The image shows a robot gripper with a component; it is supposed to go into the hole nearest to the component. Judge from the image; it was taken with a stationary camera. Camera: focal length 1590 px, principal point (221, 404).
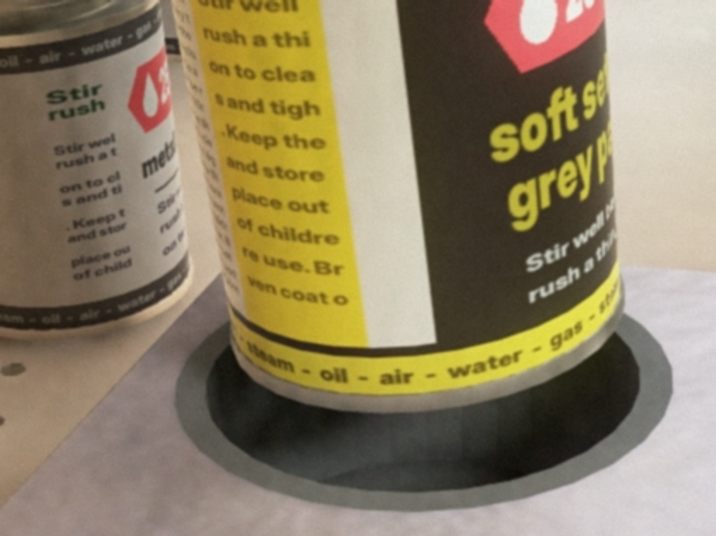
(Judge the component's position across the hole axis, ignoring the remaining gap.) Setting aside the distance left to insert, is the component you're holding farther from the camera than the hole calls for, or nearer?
Farther
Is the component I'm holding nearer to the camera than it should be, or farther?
It's farther than it should be.
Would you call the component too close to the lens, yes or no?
No
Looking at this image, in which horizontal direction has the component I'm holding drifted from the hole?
To the right.
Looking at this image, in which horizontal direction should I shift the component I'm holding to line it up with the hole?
To the left.
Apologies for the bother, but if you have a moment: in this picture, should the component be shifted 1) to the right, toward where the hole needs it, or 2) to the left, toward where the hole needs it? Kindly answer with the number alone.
2
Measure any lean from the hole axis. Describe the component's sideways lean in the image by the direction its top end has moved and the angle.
Left, 4°
